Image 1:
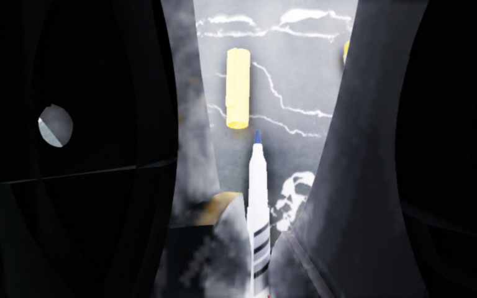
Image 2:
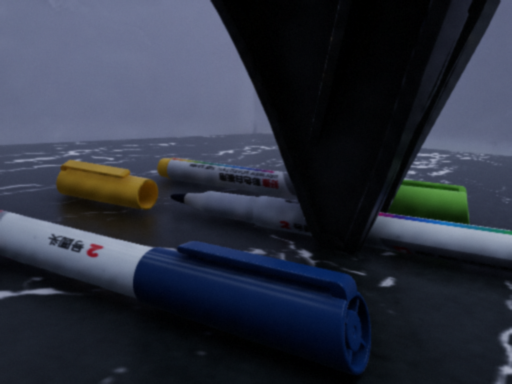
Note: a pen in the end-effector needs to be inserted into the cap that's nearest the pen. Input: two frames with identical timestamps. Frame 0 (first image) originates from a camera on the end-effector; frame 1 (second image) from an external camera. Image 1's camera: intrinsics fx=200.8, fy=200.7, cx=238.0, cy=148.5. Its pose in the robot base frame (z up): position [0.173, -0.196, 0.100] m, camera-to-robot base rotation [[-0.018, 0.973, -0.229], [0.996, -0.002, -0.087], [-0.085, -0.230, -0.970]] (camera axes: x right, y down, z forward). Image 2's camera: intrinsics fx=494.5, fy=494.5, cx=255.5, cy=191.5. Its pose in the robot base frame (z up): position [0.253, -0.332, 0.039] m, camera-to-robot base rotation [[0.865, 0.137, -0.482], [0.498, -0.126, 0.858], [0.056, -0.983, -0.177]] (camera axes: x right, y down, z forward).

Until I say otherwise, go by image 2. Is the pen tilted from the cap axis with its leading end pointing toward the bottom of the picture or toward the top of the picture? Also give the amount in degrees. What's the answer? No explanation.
down, 1.1°
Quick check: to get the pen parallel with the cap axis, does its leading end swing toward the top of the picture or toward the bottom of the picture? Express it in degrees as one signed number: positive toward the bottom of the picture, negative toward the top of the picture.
-1.1
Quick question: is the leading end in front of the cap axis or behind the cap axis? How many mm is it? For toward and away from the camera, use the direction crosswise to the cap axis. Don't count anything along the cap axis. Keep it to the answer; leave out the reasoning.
behind, 10.0 mm
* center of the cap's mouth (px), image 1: [237, 125]
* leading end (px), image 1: [257, 130]
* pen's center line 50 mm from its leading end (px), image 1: [258, 238]
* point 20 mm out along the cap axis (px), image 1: [236, 165]
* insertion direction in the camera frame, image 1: [0.02, -0.97, 0.22]
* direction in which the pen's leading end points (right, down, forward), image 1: [0.02, -0.97, 0.24]
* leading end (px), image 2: [170, 196]
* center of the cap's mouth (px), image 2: [148, 194]
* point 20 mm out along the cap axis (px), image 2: [194, 203]
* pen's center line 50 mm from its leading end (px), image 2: [296, 216]
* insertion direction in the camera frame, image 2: [-0.86, -0.14, 0.48]
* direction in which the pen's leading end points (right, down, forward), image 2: [-0.87, -0.12, 0.48]
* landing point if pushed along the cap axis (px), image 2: [166, 195]
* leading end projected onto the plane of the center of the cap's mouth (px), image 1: [257, 126]
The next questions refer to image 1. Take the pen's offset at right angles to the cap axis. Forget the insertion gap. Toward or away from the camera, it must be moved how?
Toward the camera
